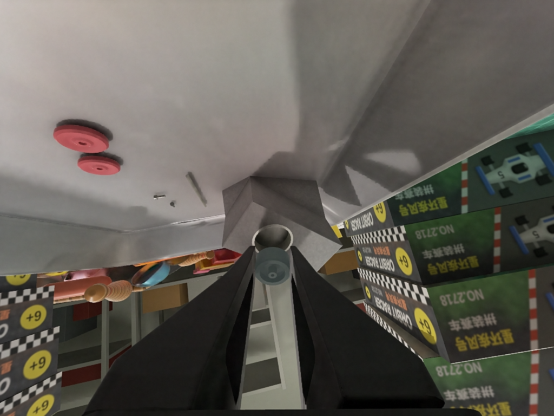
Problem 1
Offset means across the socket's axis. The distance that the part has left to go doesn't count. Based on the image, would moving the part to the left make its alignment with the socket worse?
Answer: Yes
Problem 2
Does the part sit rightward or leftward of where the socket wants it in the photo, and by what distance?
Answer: Leftward, 2.2 mm
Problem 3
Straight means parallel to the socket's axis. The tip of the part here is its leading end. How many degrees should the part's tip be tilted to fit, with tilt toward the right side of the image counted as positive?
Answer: -8°
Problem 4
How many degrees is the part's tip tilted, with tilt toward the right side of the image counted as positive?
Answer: 8°
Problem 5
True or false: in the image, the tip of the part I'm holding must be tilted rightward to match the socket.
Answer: False
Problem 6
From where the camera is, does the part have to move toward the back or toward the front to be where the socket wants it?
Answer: front
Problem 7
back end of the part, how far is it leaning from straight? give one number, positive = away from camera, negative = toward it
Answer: -4°
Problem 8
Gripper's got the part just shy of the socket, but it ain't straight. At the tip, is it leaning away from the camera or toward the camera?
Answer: Away
